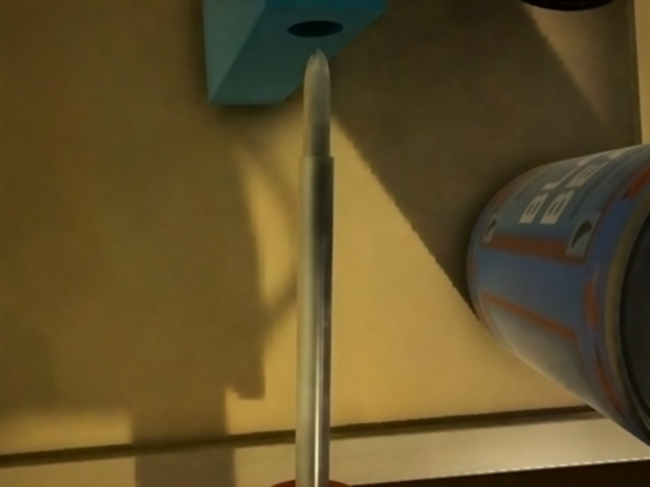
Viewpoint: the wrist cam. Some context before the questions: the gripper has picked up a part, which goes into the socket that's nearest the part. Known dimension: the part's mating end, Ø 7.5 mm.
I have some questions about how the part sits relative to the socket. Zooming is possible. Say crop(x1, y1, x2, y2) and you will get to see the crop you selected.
crop(210, 0, 430, 220)
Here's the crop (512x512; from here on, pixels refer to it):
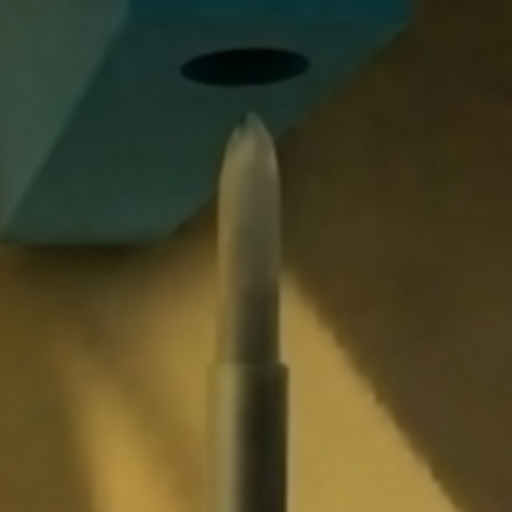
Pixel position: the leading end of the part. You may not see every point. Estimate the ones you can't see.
[250, 113]
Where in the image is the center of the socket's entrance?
[245, 68]
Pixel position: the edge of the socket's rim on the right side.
[310, 64]
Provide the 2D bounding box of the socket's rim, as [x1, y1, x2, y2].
[180, 48, 310, 86]
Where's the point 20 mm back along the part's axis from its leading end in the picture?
[247, 342]
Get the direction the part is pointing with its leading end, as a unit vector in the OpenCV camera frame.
[0.01, -0.99, -0.11]
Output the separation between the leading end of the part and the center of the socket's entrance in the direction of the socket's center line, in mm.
5.2
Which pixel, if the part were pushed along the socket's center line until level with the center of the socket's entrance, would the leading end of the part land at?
[247, 53]
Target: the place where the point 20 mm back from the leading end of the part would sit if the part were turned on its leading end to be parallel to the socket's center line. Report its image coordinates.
[262, 340]
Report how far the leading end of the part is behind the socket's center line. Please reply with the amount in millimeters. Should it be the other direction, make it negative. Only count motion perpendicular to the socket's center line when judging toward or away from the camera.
-4.5
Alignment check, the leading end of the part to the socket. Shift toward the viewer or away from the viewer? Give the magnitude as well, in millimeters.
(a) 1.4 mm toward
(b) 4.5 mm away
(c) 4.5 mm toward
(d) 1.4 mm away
b
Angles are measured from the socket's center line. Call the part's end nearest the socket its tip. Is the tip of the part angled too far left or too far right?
Too far right
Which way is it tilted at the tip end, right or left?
right
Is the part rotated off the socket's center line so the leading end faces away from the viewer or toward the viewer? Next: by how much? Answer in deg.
4° toward
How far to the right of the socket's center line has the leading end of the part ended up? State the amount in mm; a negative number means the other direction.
0.2
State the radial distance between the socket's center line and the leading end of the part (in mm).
4.5
